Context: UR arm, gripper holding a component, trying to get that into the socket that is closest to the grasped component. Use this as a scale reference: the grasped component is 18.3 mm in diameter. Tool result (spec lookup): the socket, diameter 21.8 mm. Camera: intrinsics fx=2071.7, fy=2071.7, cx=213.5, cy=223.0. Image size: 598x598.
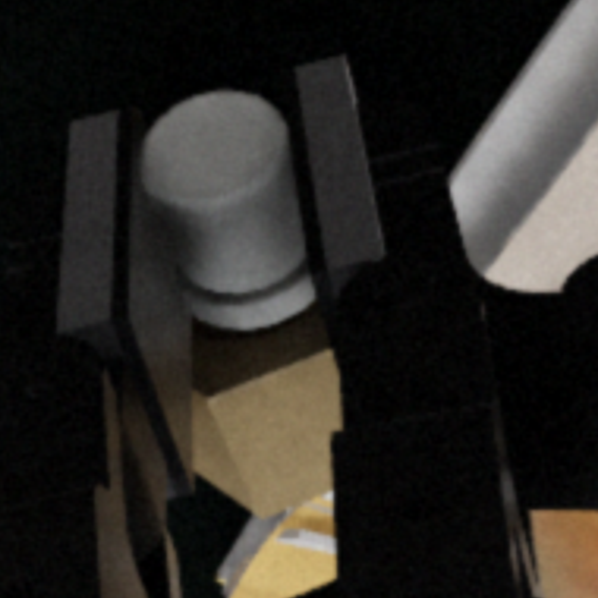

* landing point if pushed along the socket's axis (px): (260, 274)
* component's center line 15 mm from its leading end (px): (221, 170)
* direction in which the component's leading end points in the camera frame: [0.24, 0.60, 0.77]

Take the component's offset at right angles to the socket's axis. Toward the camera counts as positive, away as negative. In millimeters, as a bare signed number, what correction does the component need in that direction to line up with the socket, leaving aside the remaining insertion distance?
-3.4
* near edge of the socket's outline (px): (275, 331)
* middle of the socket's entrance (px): (244, 254)
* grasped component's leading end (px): (254, 258)
